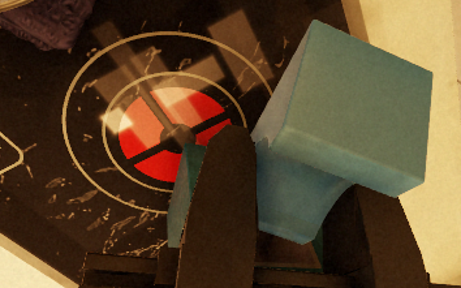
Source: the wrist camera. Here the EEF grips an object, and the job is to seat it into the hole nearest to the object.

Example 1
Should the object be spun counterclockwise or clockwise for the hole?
Counterclockwise

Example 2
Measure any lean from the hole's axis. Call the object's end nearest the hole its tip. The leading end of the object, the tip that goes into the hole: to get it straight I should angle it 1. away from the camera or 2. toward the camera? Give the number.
2

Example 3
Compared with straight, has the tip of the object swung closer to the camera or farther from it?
farther

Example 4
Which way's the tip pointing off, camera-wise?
Away from the camera.

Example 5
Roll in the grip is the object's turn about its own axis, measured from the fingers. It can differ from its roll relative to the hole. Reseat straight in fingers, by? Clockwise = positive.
-12°

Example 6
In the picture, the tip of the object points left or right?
left

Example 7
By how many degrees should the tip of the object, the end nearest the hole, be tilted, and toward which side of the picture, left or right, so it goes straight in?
9° to the right

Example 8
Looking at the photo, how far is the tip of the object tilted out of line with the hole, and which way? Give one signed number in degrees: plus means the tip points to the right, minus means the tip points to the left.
-9°
